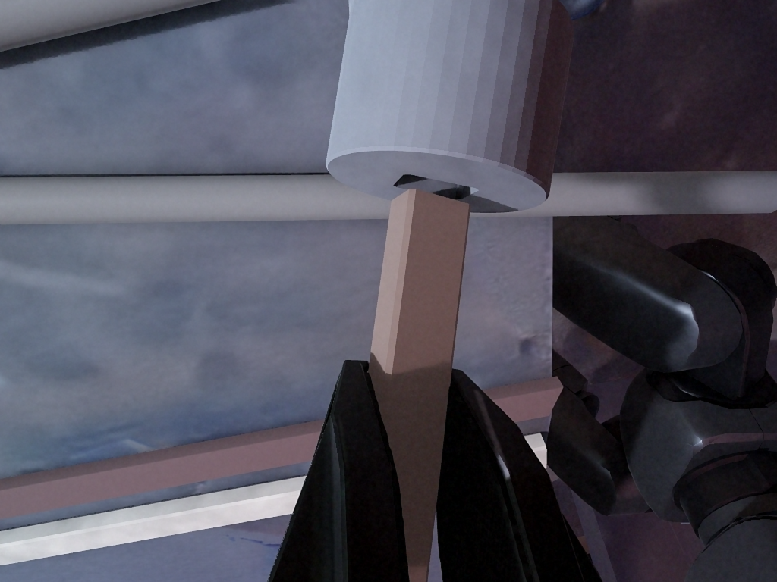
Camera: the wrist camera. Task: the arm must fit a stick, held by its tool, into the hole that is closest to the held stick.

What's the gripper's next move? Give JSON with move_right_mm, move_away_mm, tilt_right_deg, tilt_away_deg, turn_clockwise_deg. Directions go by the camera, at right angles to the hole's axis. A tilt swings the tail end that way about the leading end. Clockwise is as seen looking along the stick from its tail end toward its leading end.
{"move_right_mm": 0.3, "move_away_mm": -1.8, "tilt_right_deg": -2, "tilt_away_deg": 7, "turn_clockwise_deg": -11}
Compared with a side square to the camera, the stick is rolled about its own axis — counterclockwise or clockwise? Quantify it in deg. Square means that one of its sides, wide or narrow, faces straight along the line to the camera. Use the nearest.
Clockwise, 25.2°
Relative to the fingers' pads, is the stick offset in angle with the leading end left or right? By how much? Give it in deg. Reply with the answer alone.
Left, 0.3°
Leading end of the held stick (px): (430, 203)
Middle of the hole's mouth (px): (434, 187)
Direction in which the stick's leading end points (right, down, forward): [0.13, -0.98, 0.13]
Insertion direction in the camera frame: [0.16, -0.99, 0.01]
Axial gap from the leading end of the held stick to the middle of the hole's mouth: 2.9 mm
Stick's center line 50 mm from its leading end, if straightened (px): (392, 440)
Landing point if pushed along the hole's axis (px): (432, 189)
